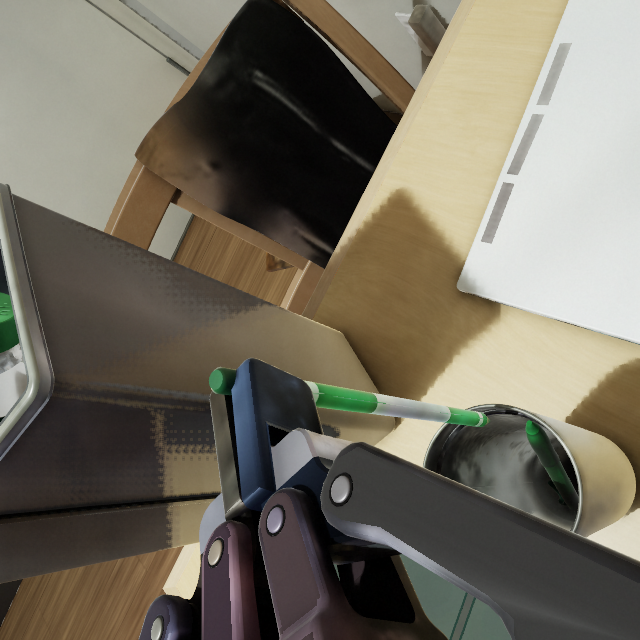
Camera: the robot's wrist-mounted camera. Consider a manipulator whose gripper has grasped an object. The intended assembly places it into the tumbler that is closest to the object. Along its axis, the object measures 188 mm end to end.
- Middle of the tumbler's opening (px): (494, 484)
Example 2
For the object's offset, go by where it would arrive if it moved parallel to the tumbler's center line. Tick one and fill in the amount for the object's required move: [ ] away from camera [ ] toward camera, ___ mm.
Toward camera, 3.1 mm
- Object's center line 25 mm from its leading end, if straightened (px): (469, 417)
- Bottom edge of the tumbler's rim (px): (494, 567)
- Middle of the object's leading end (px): (488, 420)
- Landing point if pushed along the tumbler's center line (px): (488, 420)
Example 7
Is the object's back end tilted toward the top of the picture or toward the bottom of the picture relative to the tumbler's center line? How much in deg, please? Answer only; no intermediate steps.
0.9 degrees down
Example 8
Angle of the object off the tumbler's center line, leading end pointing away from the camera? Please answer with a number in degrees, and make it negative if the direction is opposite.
0.4
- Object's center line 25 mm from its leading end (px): (470, 418)
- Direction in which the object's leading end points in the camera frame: [0.59, 0.20, 0.78]
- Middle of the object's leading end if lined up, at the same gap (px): (494, 484)
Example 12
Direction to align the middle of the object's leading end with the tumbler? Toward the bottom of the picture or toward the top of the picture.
Down
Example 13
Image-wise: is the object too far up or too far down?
Too far up
